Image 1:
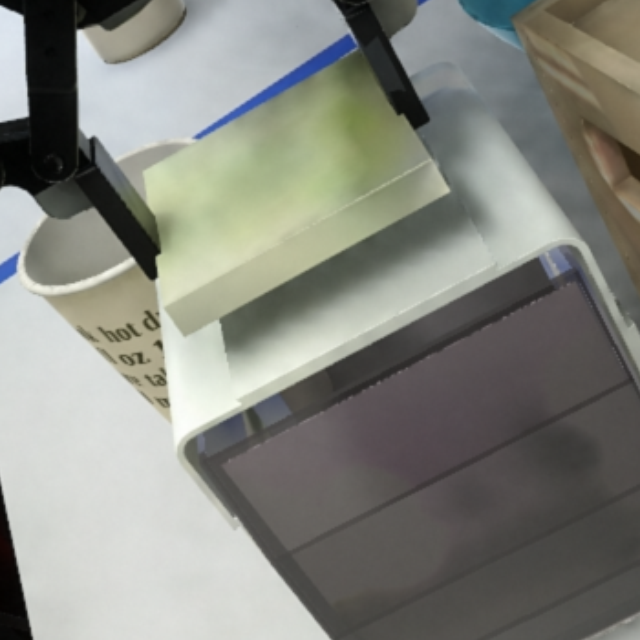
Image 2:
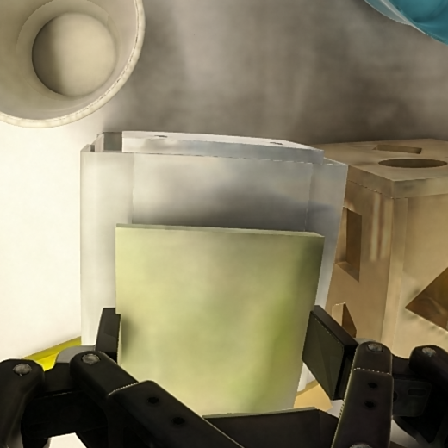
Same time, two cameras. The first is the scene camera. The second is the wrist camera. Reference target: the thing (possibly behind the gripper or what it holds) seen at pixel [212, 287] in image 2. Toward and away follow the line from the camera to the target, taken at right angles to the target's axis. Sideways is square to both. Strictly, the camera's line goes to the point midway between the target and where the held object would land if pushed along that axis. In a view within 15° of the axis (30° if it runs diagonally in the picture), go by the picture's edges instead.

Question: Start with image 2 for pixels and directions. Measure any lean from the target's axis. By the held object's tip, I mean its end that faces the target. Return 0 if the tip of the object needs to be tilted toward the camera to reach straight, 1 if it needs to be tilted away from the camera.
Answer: 0
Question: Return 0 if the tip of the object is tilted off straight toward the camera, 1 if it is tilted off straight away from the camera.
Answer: 1
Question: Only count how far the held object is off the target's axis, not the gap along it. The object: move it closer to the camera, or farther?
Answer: Closer
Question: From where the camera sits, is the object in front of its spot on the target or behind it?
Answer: behind
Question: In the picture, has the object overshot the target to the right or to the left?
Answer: It has overshot to the left.
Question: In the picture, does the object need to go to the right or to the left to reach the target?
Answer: It needs to go to the right.
